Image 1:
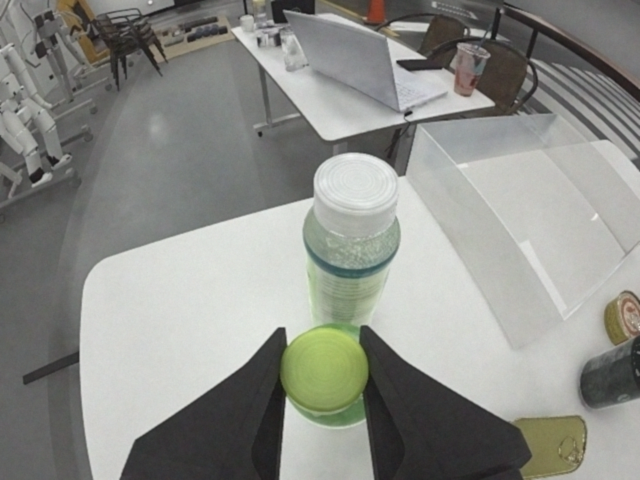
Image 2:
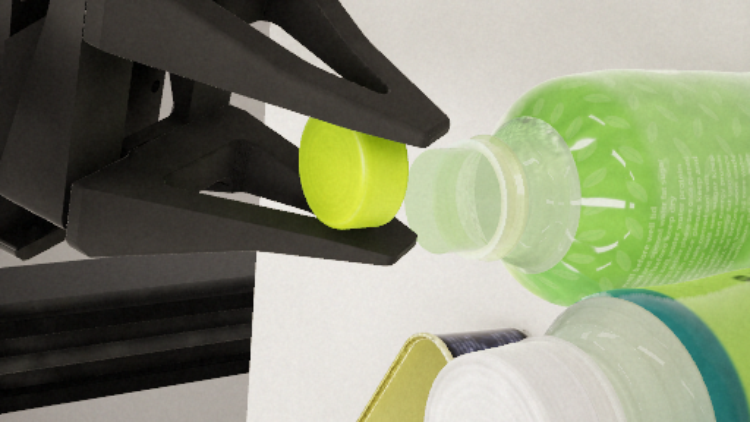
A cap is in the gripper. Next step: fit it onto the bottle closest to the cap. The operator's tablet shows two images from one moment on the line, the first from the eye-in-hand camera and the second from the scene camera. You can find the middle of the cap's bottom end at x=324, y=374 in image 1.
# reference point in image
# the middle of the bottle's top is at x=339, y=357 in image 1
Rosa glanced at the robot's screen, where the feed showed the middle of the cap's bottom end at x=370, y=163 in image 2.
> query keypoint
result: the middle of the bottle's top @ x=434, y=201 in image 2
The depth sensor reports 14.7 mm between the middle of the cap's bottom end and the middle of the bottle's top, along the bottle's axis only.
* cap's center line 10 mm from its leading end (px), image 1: x=324, y=368
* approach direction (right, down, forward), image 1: [0.02, 0.57, 0.82]
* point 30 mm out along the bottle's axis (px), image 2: x=328, y=210
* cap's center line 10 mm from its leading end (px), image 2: x=335, y=166
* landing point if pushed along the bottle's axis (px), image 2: x=421, y=160
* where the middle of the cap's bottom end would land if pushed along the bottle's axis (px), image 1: x=324, y=379

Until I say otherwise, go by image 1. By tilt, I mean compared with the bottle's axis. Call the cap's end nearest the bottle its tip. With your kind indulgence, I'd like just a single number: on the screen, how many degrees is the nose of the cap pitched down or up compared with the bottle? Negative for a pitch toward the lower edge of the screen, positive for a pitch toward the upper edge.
-2°

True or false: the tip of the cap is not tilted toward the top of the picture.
True

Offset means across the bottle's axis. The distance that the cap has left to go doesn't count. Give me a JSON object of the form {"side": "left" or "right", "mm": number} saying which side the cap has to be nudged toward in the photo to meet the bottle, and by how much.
{"side": "right", "mm": 6.1}

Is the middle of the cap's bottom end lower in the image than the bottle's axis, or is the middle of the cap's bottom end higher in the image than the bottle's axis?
lower

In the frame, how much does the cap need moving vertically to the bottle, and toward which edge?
9.3 mm, toward the top edge

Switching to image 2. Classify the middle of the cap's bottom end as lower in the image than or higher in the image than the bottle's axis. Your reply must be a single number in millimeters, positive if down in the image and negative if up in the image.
-10.2

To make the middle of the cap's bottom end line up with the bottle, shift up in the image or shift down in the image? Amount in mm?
down, 10.2 mm
